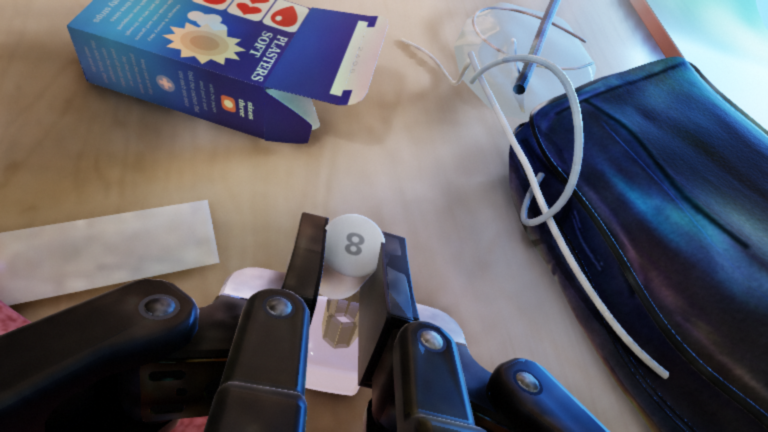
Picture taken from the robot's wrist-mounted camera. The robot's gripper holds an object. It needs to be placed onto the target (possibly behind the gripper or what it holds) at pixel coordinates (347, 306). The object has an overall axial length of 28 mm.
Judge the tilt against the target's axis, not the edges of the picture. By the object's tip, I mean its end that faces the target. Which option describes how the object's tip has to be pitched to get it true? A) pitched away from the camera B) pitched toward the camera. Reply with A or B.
B

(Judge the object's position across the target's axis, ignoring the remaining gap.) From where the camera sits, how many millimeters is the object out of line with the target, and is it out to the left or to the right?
6.1 mm, to the left

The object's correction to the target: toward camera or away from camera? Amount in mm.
Toward camera, 8.1 mm.

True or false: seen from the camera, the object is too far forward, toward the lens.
False

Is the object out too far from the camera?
Yes

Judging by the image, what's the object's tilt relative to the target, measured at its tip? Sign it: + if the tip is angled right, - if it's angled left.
-7°
